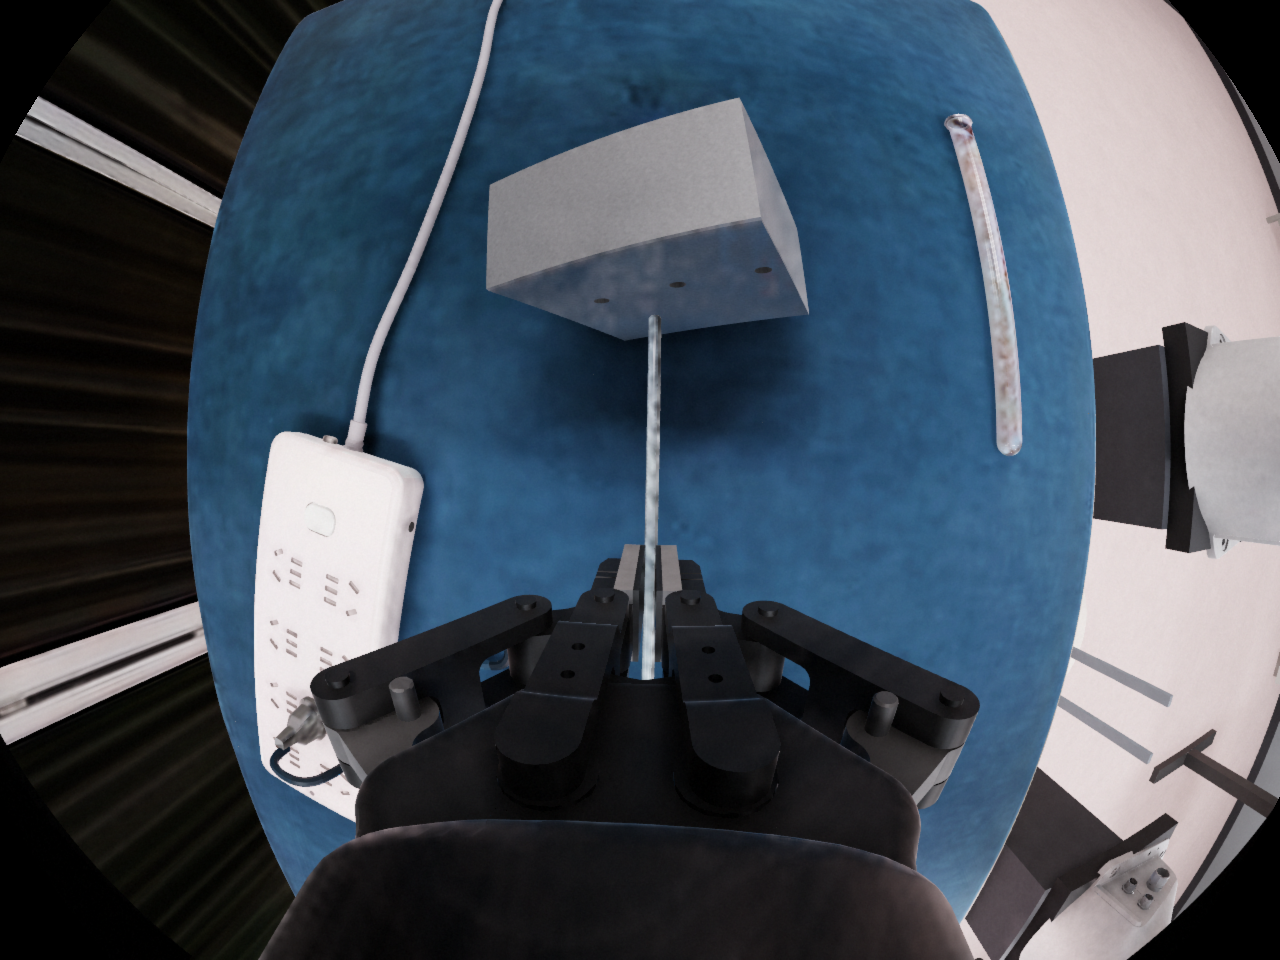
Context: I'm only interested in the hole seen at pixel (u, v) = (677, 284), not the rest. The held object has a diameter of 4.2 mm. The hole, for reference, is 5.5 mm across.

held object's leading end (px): (655, 315)
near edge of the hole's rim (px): (677, 281)
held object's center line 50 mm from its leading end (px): (652, 462)
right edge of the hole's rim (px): (686, 284)
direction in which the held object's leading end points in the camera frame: [0.02, -1.00, 0.01]

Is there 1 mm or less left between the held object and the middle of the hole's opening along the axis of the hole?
no
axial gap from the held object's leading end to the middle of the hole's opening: 7.9 mm
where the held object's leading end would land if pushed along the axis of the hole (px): (653, 294)
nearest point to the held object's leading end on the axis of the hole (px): (679, 307)

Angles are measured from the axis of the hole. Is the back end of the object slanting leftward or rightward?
It slants leftward.

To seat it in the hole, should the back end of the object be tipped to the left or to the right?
right

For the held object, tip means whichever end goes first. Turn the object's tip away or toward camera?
toward

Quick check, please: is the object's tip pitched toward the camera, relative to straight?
No

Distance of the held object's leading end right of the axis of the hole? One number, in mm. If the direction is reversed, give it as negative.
-8.2

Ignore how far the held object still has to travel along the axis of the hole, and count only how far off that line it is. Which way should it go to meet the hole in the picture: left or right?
Right

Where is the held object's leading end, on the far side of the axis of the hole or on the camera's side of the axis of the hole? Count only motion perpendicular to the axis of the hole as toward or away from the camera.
far side

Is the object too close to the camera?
No.
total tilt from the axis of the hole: 6°
